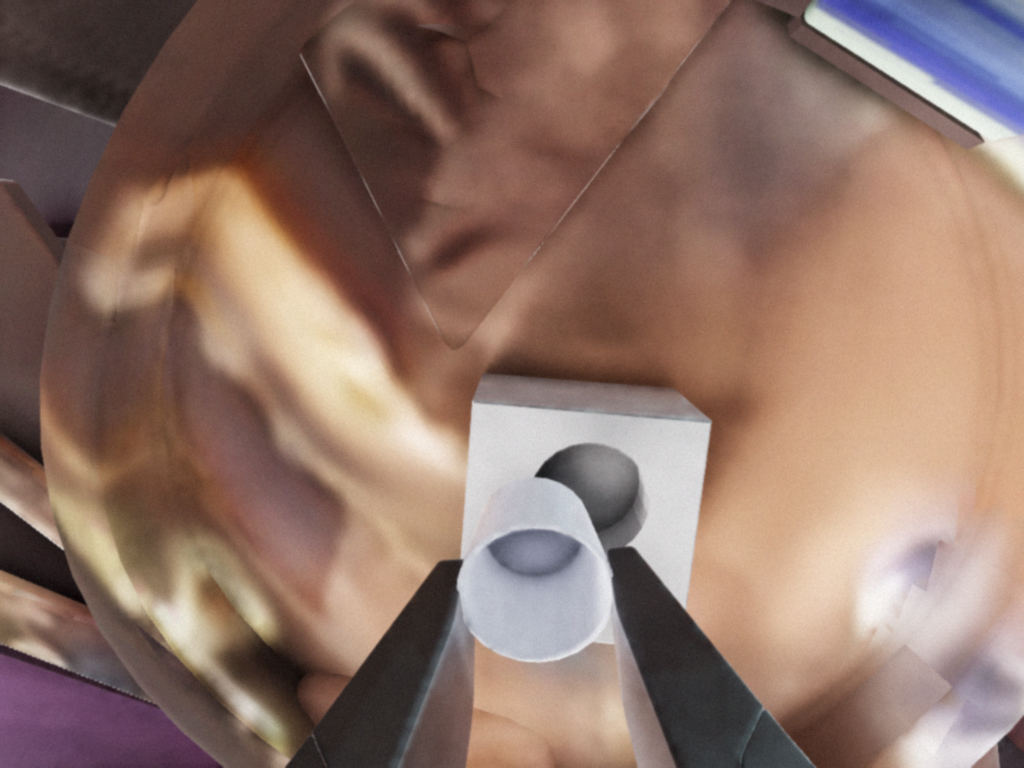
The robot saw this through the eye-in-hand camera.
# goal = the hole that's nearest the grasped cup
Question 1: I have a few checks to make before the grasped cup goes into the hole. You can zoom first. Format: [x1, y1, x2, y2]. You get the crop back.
[310, 350, 690, 730]
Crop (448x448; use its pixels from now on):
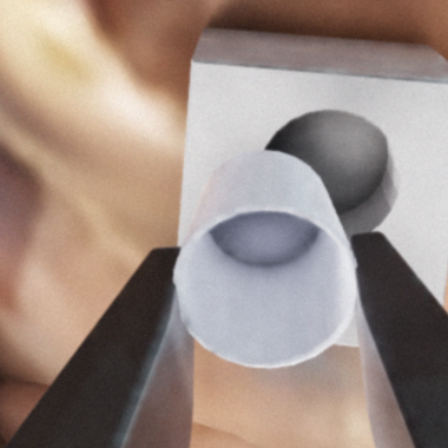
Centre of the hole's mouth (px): x=328, y=178
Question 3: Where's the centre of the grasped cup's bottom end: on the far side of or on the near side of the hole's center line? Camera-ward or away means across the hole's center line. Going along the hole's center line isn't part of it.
Near side
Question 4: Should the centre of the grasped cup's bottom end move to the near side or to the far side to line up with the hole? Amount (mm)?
Far side, 2 mm
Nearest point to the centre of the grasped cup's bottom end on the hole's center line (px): x=337, y=210
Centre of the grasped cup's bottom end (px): x=264, y=208
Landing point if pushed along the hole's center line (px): x=263, y=176
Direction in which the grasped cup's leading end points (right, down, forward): [0.02, -0.28, 0.96]
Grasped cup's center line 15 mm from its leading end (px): x=265, y=268
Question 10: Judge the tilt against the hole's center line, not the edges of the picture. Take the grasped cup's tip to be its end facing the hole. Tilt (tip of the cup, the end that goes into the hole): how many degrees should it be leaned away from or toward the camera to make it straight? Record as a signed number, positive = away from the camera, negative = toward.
7°
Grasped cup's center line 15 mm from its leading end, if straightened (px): x=265, y=255
